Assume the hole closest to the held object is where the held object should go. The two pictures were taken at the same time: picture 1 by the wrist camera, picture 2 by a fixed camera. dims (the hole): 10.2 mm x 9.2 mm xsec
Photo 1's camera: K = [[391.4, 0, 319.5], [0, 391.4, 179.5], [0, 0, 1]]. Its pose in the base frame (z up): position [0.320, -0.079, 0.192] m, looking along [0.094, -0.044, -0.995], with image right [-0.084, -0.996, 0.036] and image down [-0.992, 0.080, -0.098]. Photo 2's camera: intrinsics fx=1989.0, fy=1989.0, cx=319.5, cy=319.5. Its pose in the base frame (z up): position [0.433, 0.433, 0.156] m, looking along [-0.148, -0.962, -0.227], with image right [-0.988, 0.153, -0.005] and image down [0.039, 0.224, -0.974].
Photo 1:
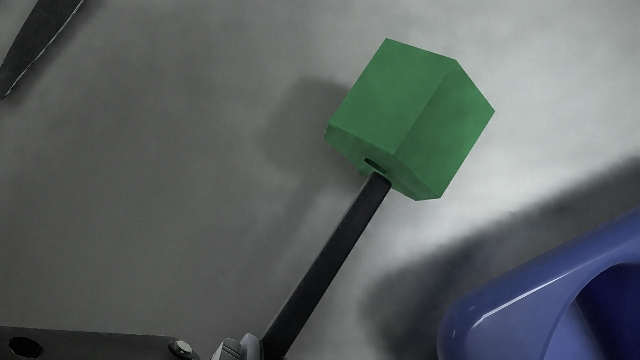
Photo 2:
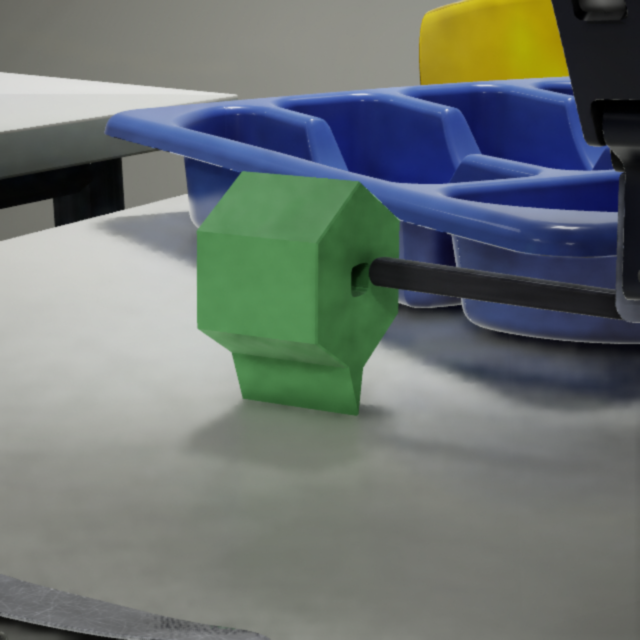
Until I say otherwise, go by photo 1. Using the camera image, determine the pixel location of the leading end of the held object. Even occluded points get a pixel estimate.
(383, 176)
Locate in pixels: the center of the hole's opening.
(375, 166)
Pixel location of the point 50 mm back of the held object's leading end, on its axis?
(311, 285)
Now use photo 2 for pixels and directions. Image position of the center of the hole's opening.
(359, 279)
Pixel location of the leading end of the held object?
(374, 270)
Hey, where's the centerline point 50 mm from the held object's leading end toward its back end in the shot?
(536, 294)
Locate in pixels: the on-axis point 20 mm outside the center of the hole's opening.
(423, 287)
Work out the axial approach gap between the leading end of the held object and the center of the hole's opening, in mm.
2.2 mm
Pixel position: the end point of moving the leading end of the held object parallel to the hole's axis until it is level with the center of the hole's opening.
(367, 269)
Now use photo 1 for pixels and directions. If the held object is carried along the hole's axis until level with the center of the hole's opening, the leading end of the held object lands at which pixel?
(386, 171)
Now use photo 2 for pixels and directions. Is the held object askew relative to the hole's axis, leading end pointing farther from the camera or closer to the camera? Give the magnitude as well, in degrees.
closer, 0.7 degrees
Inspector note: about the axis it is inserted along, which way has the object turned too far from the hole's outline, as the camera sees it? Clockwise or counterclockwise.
clockwise
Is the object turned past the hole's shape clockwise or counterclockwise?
clockwise
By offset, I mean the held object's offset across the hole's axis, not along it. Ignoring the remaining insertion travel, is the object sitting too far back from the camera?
Yes.
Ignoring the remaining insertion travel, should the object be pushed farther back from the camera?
No.
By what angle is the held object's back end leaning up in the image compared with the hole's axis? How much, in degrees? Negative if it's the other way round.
-2.1
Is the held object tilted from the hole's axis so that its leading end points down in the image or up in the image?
up
